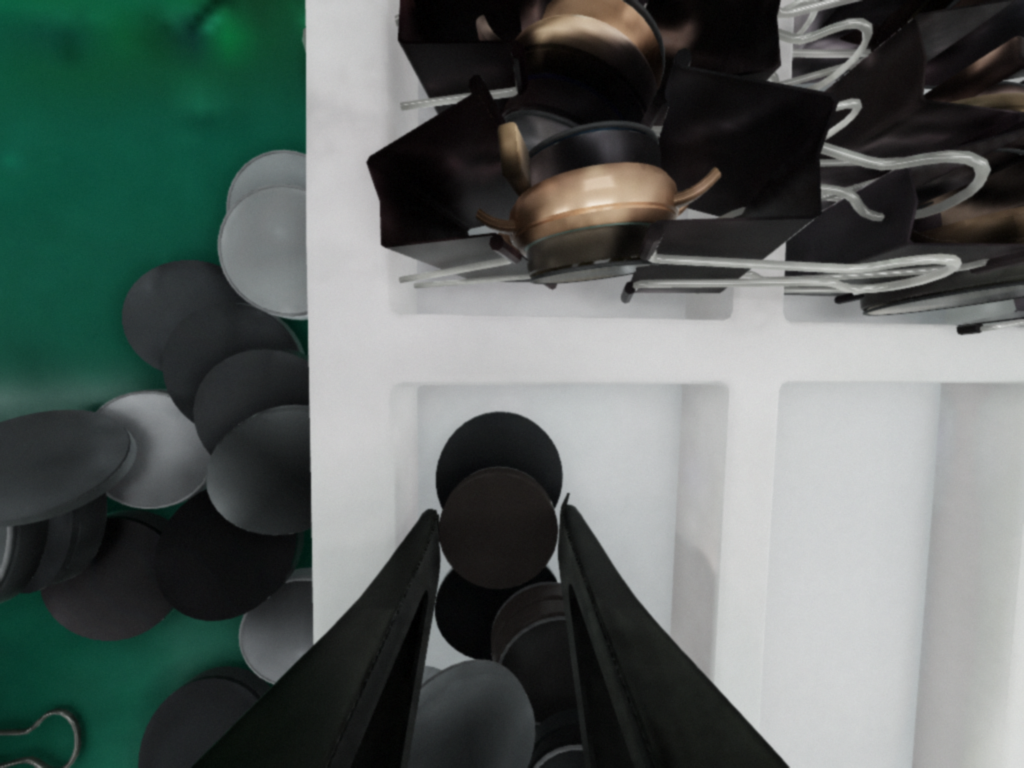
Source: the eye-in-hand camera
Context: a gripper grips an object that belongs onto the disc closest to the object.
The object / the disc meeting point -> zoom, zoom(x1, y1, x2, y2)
zoom(320, 370, 660, 710)
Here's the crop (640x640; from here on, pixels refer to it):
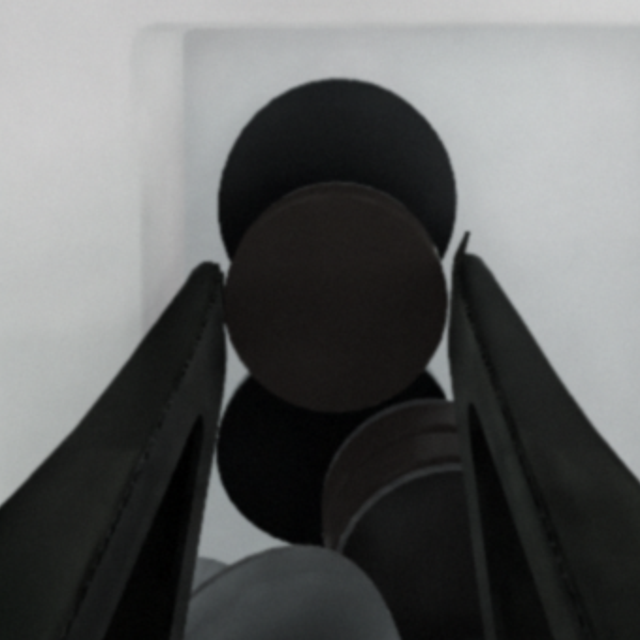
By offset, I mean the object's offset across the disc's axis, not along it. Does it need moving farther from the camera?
No.
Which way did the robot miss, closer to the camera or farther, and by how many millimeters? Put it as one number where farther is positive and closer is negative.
+12.1 mm
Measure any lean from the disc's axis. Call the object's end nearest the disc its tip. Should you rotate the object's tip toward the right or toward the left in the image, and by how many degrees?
Toward the left, 5°
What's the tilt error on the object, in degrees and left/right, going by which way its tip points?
5° right
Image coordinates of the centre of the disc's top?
(340, 204)
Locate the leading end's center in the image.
(337, 283)
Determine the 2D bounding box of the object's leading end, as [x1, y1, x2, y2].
[234, 182, 439, 383]
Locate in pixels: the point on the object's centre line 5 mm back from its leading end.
(336, 298)
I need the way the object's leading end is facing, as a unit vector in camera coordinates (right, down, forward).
[-0.01, -0.05, 1.00]
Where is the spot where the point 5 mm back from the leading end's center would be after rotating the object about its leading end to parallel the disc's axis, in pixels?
(339, 298)
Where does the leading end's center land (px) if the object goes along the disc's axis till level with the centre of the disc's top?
(336, 277)
